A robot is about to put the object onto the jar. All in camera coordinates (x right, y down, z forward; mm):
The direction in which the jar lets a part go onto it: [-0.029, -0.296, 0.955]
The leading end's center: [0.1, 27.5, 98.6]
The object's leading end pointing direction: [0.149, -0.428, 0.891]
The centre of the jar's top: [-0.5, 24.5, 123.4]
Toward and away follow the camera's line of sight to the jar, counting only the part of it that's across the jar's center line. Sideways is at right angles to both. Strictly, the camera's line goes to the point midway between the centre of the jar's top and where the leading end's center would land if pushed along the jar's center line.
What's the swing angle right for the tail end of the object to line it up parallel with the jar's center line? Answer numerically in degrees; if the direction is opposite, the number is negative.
11

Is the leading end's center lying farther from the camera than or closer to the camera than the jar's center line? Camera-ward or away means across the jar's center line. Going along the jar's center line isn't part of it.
closer

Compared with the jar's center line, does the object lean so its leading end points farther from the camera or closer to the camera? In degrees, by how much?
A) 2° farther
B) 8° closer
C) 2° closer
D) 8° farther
B
